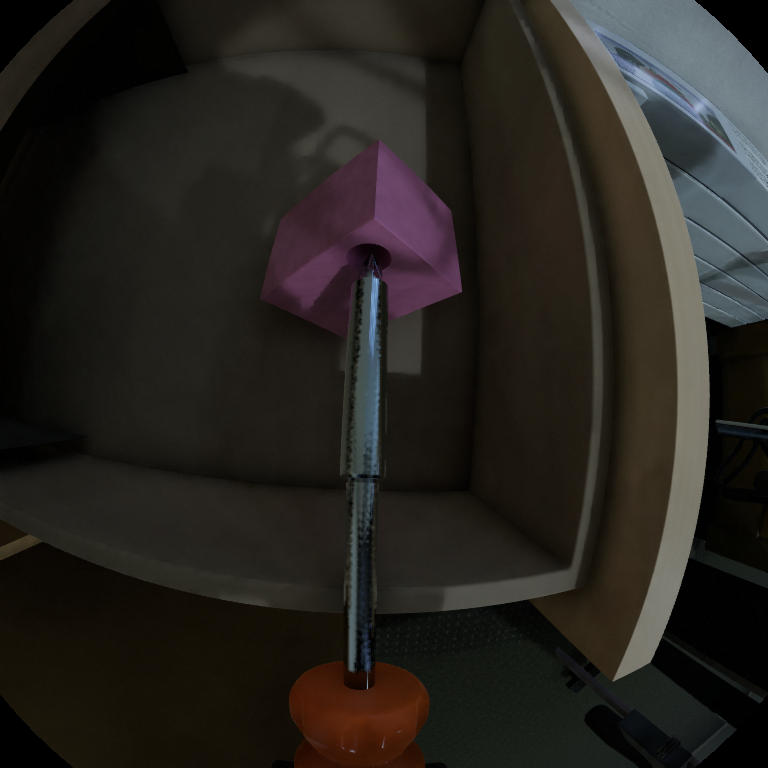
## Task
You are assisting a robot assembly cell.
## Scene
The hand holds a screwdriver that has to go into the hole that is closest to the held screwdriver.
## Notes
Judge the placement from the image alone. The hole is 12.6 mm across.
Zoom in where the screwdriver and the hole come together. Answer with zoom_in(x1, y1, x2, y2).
zoom_in(290, 190, 440, 340)
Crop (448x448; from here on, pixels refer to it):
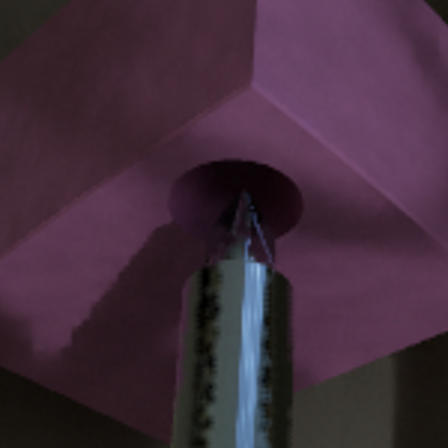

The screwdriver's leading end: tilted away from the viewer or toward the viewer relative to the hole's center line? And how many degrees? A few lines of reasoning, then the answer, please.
If it were straight, the screwdriver would be seen about 49° from end-on
It's seen about 48° from end-on
Its tail end leans 49 - 48 = 1° toward the viewer, so its leading end points away from the viewer
=> away, 1 degree

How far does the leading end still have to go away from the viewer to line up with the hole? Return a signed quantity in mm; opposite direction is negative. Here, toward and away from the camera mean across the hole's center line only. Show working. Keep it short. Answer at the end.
Leading end at x=243, y=193, hole at x=235, y=205
Gap along the axis ≈ 0.3 mm
Pushed straight in, it lands at x=244, y=191
Its miss has a component of 14.5 px toward the viewer
Scale that way ≈ 6.99 px/mm
Offset = 14.5 / 6.99 = 2.1 mm
=> +2.1

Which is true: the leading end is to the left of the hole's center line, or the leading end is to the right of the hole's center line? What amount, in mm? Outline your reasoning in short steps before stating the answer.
Leading end at x=243, y=193, hole at x=235, y=205
Gap along the axis ≈ 0.3 mm
Pushed straight in, it lands at x=244, y=191
Its miss has a component of 7.8 px to the right
Scale that way ≈ 10.93 px/mm
Offset = 7.8 / 10.93 = 0.7 mm
=> right, 0.7 mm

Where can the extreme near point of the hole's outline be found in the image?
x=237, y=159

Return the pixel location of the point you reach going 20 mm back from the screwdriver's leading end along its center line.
x=234, y=378

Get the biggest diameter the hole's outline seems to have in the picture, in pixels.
137 px

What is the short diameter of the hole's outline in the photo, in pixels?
87 px

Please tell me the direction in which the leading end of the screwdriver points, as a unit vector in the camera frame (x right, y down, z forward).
[0.02, -0.94, 0.34]

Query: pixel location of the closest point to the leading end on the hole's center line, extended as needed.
x=235, y=207

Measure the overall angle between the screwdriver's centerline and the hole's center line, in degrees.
1 degree
